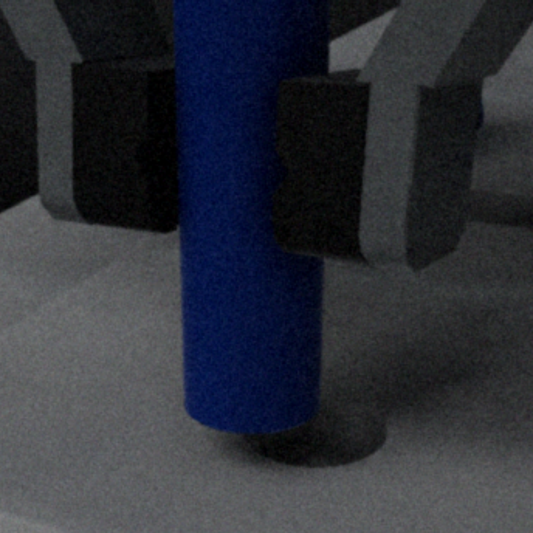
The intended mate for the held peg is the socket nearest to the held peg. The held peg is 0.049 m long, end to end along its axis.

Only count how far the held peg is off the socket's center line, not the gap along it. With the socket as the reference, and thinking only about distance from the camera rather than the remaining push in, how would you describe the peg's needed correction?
Further from the camera
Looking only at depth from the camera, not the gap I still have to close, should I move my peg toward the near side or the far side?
Toward the far side.
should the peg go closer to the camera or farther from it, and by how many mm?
farther from the camera, 4.2 mm
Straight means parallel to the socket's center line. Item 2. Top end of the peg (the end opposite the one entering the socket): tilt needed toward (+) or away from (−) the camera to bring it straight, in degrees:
3.6°
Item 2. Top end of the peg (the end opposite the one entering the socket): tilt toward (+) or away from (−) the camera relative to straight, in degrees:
-3.6°
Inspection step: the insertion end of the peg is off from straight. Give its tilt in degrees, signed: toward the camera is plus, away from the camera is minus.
3.6°
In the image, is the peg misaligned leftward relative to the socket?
Yes
